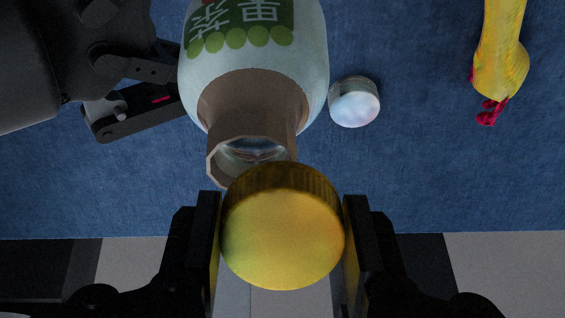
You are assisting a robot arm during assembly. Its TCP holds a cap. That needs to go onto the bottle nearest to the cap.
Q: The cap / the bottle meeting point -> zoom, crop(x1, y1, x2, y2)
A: crop(150, 68, 400, 318)
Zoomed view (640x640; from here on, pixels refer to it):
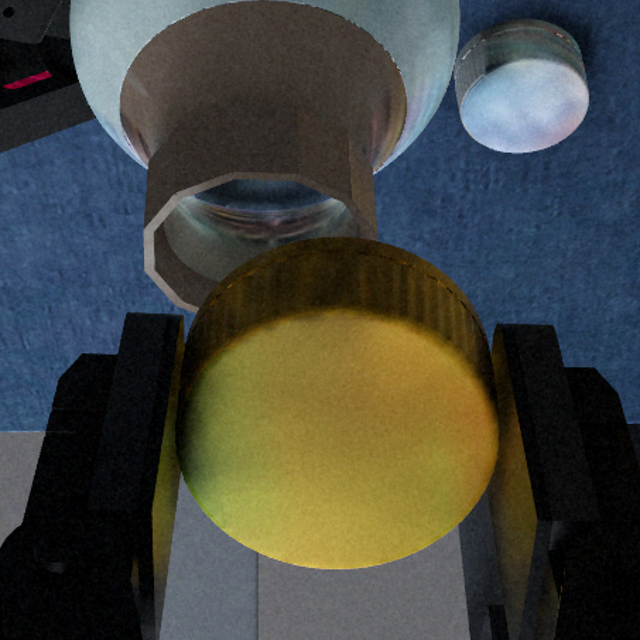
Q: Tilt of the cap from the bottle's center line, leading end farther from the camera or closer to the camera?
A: Farther
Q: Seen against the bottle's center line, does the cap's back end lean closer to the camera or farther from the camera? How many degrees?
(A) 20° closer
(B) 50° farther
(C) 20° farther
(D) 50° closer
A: A
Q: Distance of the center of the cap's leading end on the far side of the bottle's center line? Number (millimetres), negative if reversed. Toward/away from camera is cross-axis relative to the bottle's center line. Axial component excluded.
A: -5.8
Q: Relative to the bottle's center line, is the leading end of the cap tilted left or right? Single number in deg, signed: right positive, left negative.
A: 2
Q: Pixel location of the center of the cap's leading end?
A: [336, 369]
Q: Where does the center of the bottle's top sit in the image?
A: [260, 253]
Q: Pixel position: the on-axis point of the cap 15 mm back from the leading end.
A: [337, 439]
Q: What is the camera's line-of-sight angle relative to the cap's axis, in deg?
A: 33°
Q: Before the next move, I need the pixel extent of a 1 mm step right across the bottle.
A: 7.1
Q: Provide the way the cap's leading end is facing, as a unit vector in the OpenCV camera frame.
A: [-0.01, -0.47, 0.88]
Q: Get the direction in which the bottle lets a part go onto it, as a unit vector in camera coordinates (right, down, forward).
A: [-0.04, -0.74, 0.67]
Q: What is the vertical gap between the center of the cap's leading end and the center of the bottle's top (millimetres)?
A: 25.1 mm
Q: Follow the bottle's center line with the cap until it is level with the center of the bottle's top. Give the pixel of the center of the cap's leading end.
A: [330, 224]
